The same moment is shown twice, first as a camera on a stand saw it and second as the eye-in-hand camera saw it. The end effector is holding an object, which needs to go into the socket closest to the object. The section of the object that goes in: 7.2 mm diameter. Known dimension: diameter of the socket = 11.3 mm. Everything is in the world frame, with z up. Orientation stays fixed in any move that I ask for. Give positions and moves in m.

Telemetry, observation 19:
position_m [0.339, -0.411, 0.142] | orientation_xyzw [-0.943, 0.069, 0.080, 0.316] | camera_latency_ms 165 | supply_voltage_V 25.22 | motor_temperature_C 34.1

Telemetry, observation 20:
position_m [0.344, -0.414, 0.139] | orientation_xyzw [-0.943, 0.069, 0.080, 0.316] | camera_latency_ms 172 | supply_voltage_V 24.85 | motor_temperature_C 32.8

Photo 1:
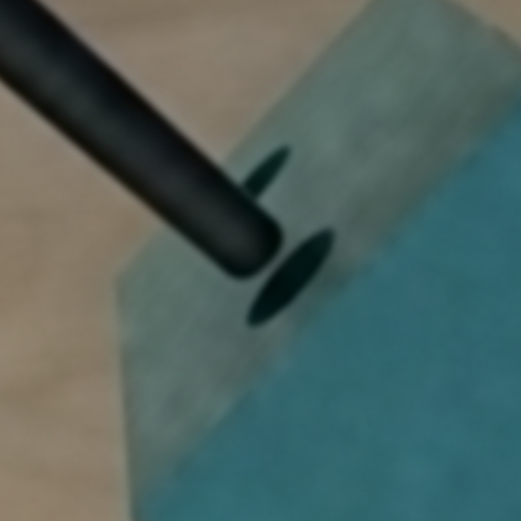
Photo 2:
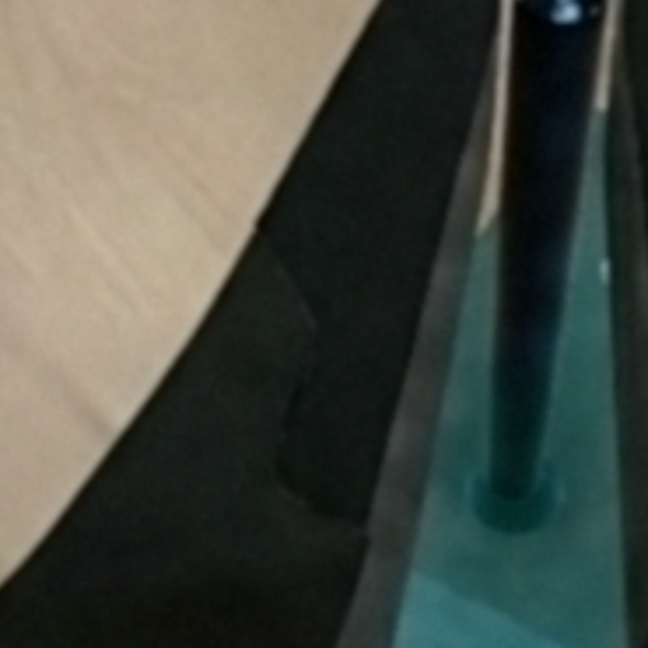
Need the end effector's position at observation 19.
[0.339, -0.411, 0.142]
